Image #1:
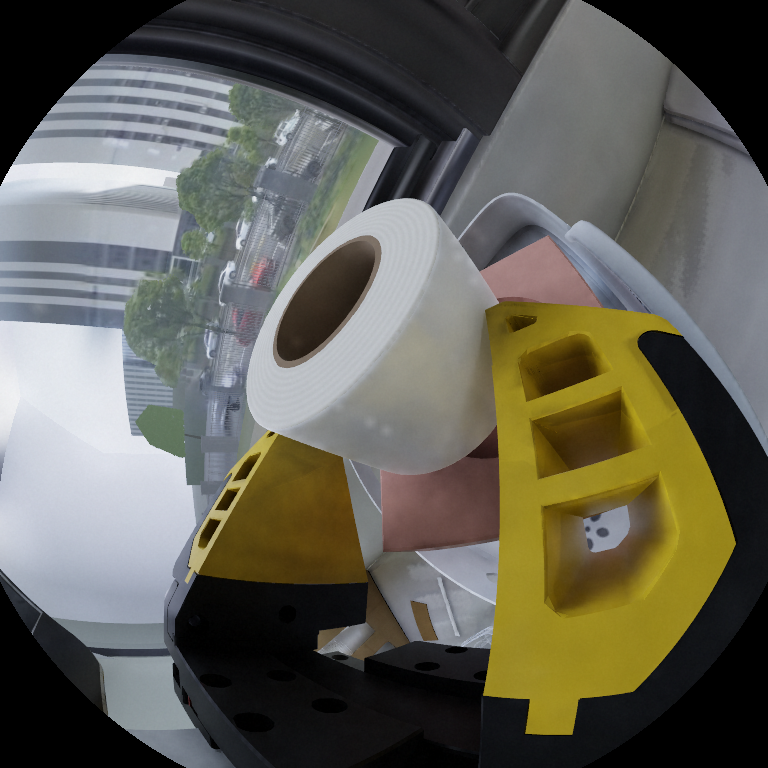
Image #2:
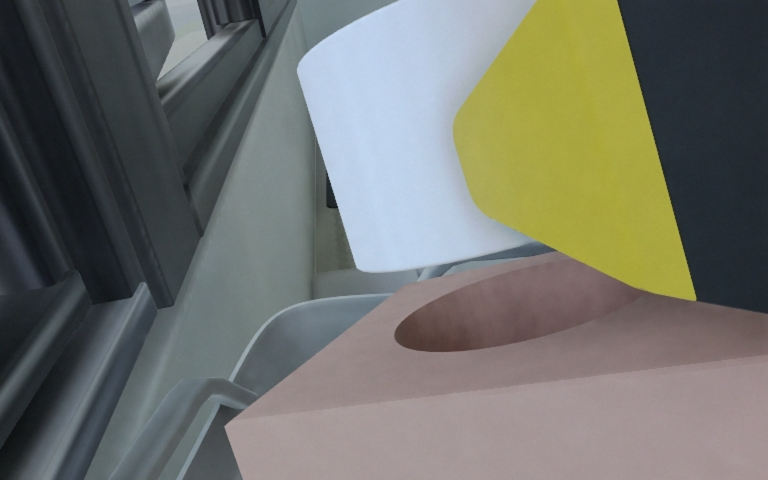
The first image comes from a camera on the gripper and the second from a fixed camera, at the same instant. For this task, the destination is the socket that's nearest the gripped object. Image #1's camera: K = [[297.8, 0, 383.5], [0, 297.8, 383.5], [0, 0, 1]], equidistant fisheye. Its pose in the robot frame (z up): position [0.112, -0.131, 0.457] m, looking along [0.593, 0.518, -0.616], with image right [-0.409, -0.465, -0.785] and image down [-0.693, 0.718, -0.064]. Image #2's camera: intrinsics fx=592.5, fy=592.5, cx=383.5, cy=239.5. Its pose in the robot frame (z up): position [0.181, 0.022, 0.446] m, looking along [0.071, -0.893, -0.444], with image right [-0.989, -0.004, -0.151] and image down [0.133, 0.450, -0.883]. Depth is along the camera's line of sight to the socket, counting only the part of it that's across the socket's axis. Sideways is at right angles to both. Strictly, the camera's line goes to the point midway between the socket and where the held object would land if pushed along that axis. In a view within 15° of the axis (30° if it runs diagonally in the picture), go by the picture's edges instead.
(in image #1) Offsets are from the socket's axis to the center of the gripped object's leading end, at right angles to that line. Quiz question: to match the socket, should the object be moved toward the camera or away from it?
Toward it
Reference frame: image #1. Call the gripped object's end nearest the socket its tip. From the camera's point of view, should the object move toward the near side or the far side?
Toward the near side.
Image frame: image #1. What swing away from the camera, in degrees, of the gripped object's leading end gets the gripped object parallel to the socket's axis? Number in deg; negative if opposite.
-1
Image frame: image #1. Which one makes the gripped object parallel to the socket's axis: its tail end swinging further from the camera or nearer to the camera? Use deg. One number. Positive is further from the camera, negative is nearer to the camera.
+1
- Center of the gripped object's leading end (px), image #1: (421, 373)
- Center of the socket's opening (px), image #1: (490, 368)
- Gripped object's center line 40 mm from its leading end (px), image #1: (326, 301)
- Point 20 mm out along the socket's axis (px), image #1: (466, 338)
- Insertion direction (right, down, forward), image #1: [0.64, 0.41, 0.65]
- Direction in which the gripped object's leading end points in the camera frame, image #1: [0.63, 0.41, 0.66]
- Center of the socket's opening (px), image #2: (520, 297)
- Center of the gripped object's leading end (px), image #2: (502, 224)
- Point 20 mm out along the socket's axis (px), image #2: (497, 219)
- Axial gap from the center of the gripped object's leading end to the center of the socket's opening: 21 mm
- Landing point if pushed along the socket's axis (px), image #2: (529, 317)
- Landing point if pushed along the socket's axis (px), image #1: (452, 398)
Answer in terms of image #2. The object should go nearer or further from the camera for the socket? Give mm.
Further, 18 mm.
